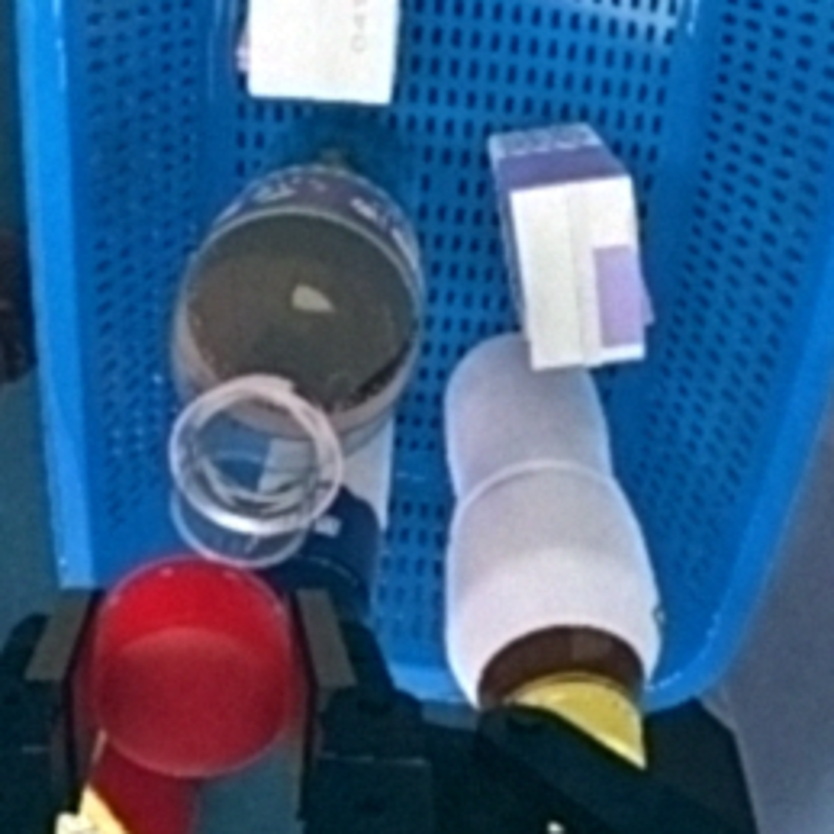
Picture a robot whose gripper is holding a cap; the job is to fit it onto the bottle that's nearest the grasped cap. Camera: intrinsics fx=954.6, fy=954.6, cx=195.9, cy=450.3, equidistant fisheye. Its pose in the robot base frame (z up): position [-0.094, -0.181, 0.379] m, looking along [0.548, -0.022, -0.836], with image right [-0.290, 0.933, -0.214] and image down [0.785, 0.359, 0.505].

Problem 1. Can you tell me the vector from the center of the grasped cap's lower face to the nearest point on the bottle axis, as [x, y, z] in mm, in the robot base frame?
[-8.2, 0.1, 0.0]
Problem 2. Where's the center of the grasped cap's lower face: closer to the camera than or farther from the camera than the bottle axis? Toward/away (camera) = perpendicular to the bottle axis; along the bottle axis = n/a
Farther
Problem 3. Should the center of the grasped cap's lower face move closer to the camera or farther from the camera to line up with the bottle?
Closer
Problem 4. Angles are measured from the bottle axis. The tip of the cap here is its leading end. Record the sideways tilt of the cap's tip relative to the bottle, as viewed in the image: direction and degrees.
Left, 9°
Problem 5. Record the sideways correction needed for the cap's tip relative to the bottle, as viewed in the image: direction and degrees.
Right, 9°
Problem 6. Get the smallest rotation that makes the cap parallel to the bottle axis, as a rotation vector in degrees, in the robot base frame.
[8, 12, 0]
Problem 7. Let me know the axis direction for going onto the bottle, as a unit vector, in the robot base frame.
[0.00, 0.00, -1.00]
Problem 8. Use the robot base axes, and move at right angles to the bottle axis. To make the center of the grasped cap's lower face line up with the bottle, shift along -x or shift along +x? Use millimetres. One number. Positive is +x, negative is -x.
-8.2
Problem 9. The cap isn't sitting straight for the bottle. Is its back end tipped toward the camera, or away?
Toward
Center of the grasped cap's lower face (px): (193, 641)
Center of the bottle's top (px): (239, 511)
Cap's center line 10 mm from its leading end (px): (192, 677)
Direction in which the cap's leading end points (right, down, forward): [0.01, -0.37, 0.93]
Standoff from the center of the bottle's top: 26.1 mm
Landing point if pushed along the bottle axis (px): (224, 545)
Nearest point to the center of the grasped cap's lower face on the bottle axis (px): (209, 606)
